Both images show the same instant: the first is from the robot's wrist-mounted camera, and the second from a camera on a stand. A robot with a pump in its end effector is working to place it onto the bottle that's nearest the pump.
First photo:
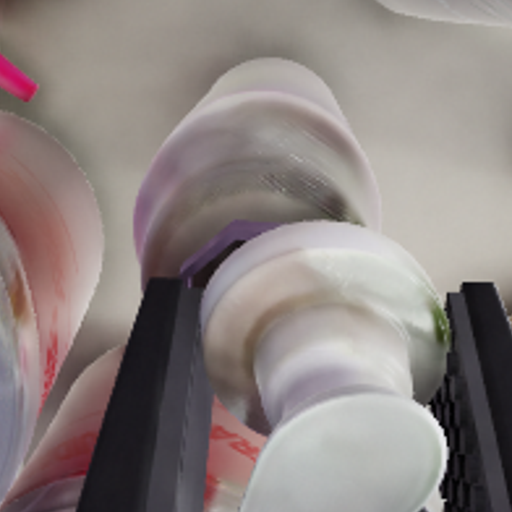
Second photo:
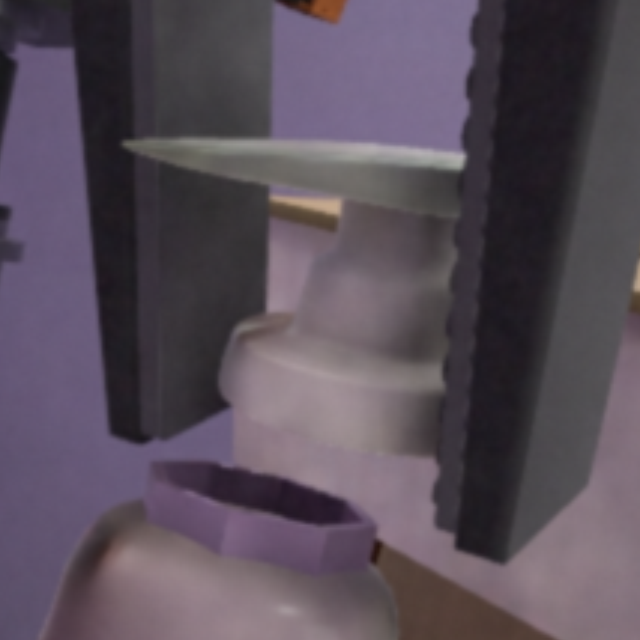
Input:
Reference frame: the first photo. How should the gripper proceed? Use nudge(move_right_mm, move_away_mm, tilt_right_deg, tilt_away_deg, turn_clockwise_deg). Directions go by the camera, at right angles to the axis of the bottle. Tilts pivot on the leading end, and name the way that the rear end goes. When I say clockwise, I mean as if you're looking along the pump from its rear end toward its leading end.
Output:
nudge(-7.6, 2.9, 0, -11, 0)

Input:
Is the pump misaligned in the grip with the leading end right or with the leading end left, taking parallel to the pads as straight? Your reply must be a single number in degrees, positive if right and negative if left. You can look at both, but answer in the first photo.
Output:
-3

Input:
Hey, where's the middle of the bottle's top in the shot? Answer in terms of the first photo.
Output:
(262,313)

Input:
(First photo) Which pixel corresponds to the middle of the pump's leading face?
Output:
(318,324)

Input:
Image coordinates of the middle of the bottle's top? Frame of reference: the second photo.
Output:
(260,490)

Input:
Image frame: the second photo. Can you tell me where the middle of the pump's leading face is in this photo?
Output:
(358,410)

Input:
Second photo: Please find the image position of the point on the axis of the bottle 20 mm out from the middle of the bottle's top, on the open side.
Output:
(303,318)

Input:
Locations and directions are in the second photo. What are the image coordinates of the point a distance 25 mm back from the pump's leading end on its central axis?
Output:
(398,182)

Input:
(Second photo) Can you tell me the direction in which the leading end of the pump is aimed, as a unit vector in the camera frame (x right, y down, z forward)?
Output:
[-0.09, 0.95, 0.29]

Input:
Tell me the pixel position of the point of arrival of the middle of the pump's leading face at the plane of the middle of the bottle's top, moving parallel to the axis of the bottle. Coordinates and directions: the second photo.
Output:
(332,510)

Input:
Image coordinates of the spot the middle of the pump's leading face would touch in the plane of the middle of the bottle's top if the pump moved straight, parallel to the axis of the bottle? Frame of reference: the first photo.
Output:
(313,291)

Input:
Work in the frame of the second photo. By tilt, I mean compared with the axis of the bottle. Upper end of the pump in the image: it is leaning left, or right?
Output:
left

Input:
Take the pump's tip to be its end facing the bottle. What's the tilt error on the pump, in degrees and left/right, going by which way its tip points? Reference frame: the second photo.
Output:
4° right
